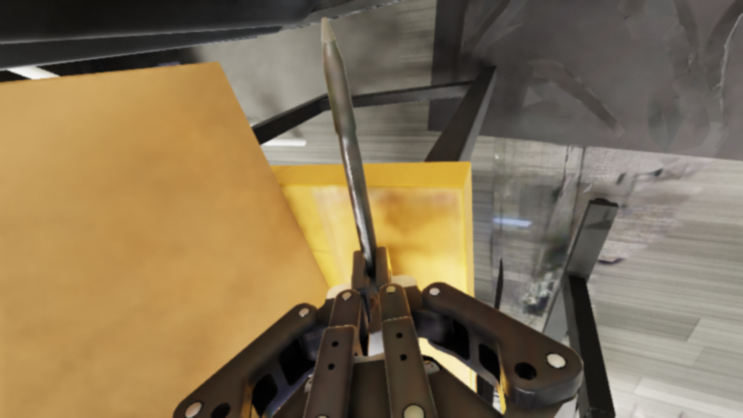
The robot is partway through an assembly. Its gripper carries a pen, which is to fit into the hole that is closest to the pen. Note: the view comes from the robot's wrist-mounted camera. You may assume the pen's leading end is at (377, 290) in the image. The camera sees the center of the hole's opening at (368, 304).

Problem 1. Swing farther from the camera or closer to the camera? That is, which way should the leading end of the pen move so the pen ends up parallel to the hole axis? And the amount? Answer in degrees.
4° farther
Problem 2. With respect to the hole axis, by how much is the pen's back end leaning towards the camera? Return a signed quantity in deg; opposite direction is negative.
-4
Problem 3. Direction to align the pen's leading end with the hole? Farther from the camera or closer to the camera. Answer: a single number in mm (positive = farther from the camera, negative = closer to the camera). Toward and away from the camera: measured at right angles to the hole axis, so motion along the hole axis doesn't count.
5
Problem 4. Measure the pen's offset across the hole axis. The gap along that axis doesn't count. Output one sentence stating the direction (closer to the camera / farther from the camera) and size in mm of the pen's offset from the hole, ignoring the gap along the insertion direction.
The pen is 5 mm closer to the camera.
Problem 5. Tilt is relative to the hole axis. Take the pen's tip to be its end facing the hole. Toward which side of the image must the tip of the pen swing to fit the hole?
Right
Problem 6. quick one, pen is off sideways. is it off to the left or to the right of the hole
to the right
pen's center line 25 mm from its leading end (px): (370, 253)
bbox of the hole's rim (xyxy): [360, 297, 377, 311]
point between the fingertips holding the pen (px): (373, 262)
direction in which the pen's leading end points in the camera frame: [0.17, 0.93, 0.33]
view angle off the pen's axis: 56°
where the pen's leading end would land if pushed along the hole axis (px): (382, 303)
